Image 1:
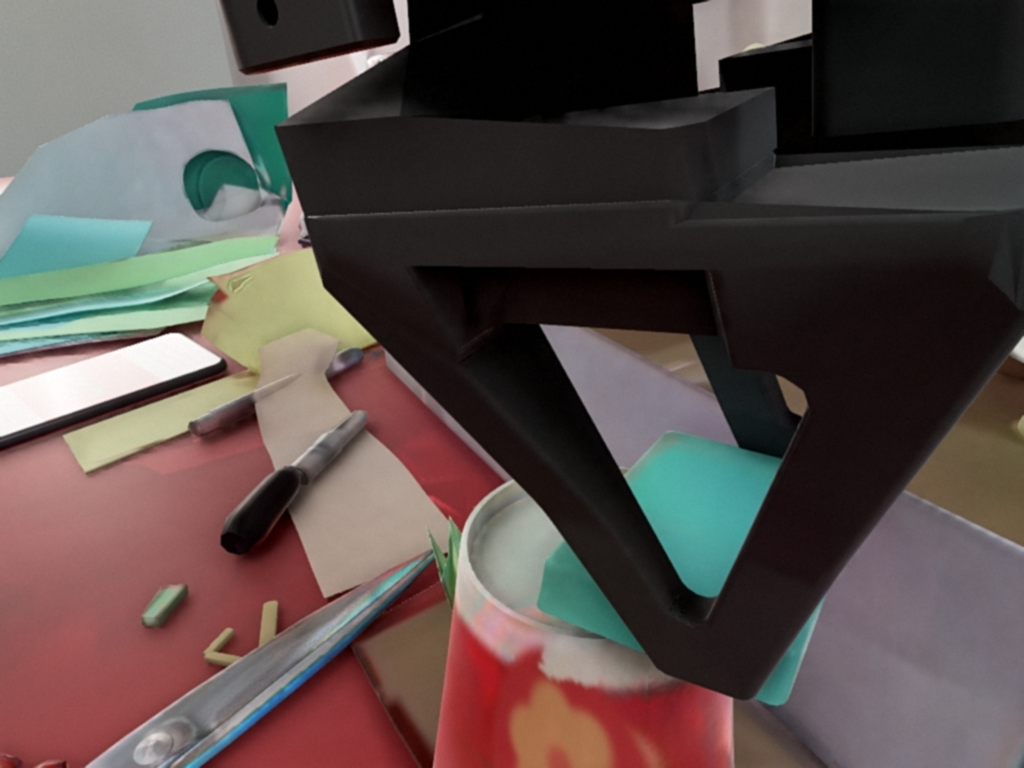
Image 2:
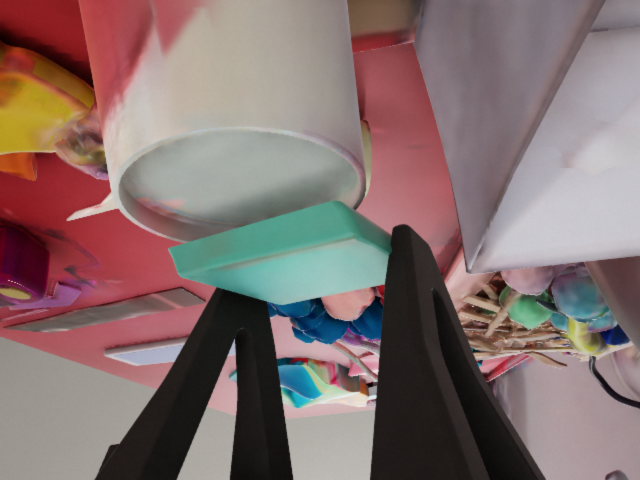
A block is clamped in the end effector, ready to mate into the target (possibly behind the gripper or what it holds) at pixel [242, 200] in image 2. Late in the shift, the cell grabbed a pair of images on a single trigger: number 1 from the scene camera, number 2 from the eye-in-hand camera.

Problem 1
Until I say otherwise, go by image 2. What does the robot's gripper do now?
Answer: Move the block 11.1 mm left and 19.2 mm to the near side. Then push it straight in.
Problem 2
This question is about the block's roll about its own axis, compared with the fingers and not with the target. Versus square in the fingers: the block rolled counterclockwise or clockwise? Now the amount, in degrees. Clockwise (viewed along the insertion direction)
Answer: 0 degrees
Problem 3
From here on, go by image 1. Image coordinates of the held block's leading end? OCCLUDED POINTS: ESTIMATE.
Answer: (700, 564)
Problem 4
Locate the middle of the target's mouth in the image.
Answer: (593, 537)
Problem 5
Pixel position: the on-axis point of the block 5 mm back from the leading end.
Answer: (701, 542)
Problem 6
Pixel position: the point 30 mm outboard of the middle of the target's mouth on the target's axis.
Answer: (591, 400)
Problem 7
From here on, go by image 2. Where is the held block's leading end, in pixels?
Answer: (294, 246)
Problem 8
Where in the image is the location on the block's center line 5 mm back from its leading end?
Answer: (295, 265)
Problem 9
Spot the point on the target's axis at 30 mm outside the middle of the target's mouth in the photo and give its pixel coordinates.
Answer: (248, 339)
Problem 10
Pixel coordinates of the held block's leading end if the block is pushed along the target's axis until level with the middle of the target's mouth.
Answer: (293, 233)
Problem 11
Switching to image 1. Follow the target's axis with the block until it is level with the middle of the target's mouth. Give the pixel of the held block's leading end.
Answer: (699, 581)
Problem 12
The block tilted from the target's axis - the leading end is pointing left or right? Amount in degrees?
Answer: right, 1 degree
